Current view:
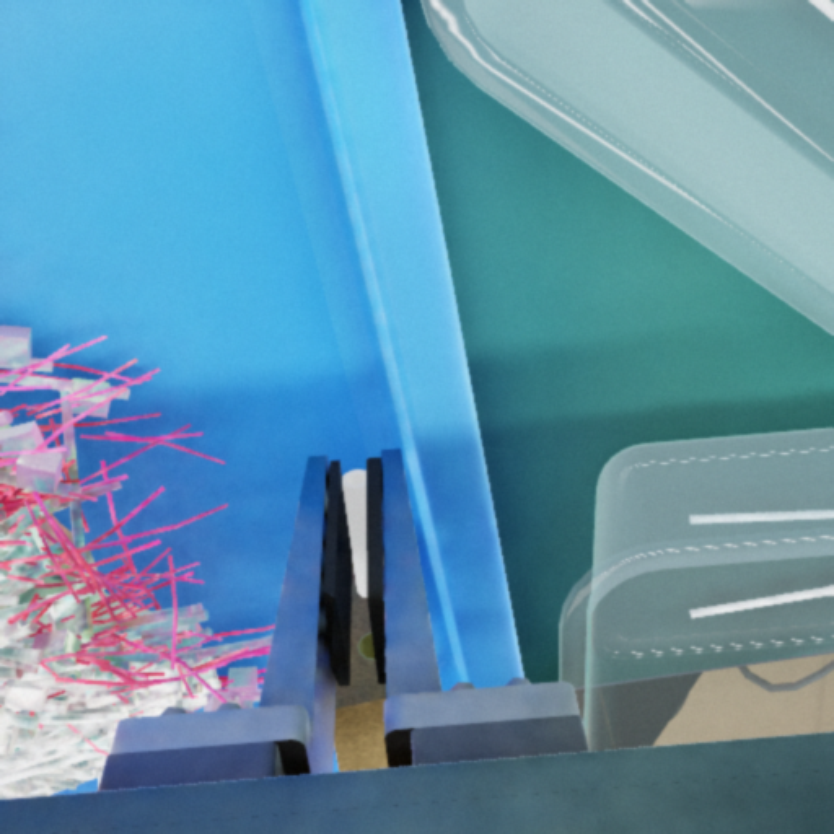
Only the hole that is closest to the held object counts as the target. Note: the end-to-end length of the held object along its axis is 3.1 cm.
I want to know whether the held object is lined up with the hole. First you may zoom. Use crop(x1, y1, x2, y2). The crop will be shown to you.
crop(240, 430, 510, 700)
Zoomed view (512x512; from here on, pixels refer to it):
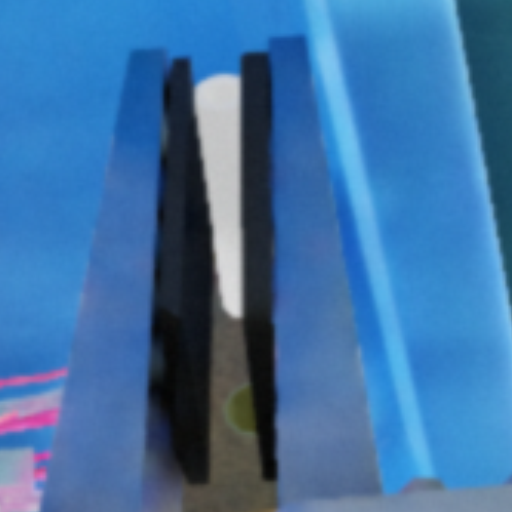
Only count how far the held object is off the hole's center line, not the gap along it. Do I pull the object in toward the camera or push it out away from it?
Pull it in toward the camera, 3 mm.
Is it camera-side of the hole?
No.
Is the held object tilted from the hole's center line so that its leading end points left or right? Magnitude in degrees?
Right, 1°
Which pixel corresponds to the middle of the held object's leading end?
[248, 299]
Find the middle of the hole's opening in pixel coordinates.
[260, 407]
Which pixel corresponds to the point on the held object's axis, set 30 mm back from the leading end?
[222, 99]
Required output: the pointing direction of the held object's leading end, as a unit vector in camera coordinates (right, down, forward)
[0.07, 0.82, 0.56]
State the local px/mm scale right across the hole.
8.3
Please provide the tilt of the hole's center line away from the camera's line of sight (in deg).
43°
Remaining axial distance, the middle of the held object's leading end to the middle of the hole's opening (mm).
15 mm
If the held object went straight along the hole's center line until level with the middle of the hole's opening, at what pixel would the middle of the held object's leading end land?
[258, 388]
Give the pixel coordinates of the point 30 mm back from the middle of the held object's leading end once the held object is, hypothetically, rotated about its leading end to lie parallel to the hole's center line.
[226, 97]
